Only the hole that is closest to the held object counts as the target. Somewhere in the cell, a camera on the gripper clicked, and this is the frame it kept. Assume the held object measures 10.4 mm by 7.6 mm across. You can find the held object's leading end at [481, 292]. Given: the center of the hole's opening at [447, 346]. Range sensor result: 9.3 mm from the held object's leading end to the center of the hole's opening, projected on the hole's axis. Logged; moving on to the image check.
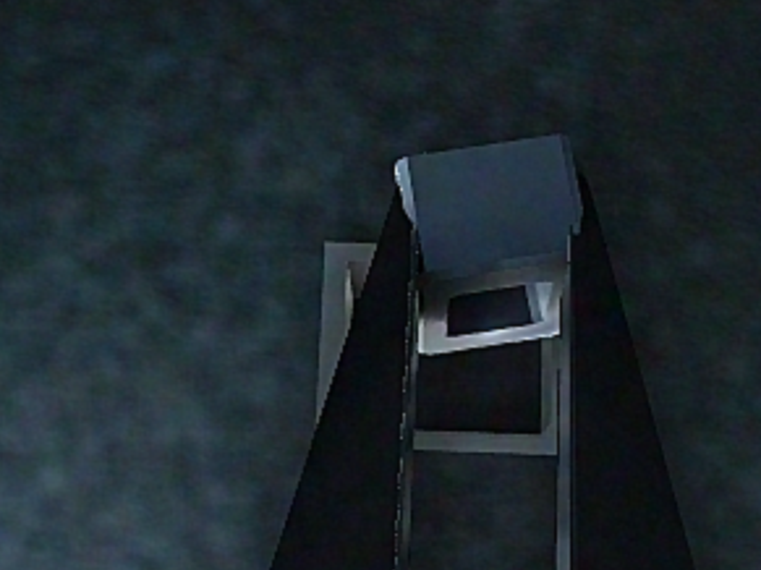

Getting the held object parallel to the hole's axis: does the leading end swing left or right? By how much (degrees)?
0 degrees
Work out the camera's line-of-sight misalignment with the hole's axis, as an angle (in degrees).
12
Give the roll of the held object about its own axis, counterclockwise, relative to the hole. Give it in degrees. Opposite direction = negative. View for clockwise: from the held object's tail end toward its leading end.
11
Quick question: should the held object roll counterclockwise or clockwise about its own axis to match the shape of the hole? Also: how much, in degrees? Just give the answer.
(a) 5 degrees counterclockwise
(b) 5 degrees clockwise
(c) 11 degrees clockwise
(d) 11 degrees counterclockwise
c
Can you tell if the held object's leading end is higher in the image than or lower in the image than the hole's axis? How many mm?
1.7 mm higher
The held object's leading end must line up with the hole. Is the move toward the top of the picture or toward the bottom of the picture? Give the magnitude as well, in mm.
1.7 mm down
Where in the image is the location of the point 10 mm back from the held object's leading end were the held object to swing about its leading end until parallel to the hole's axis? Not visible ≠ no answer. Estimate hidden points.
[486, 254]
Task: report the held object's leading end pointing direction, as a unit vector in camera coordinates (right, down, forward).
[0.00, 0.36, 0.93]
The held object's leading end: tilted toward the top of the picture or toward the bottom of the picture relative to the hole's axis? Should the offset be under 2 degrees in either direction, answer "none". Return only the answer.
none
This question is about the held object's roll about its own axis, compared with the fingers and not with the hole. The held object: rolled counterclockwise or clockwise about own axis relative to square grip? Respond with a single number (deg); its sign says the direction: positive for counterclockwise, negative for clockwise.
11
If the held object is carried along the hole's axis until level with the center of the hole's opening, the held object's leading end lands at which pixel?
[477, 323]
